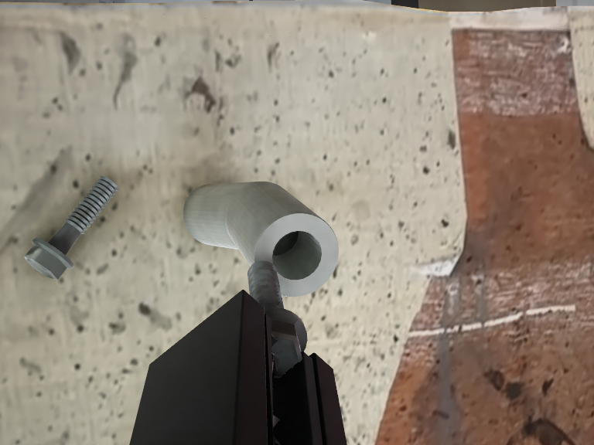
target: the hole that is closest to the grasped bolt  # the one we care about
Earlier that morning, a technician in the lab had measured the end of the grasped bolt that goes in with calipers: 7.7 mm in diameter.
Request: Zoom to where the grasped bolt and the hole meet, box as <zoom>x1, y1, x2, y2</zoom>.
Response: <zoom>160, 180, 390, 410</zoom>
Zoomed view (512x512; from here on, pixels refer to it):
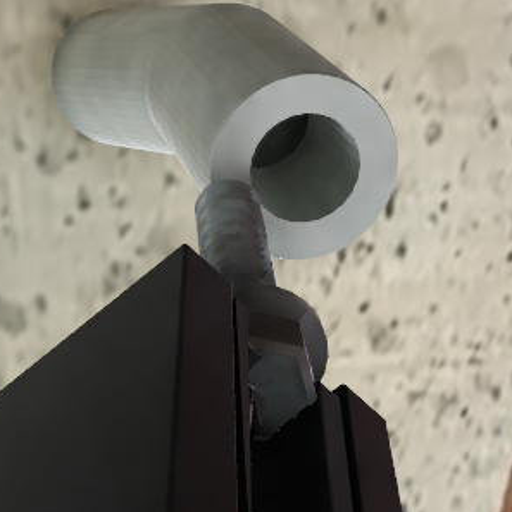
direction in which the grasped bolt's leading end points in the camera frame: [-0.12, -0.40, 0.91]
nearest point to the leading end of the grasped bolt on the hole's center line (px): (310, 173)
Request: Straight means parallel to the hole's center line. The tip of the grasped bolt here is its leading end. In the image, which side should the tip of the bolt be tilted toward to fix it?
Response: Left
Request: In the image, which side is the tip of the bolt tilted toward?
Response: Right
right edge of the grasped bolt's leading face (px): (261, 208)
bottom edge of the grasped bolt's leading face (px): (228, 238)
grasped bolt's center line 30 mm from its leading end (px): (249, 350)
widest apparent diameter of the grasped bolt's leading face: 67 px
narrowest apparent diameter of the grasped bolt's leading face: 58 px
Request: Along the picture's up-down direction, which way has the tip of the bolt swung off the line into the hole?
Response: Upward
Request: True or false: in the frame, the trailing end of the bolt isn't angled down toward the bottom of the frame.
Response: False
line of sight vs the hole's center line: 24°
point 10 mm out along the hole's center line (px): (330, 194)
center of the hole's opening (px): (305, 168)
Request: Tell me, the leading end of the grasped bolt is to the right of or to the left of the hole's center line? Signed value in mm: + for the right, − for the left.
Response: -10.0
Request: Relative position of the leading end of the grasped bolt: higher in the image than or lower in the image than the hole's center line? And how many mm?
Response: lower, 3.5 mm
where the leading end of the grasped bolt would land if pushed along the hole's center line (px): (224, 203)
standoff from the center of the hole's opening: 1.9 mm
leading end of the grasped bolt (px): (227, 208)
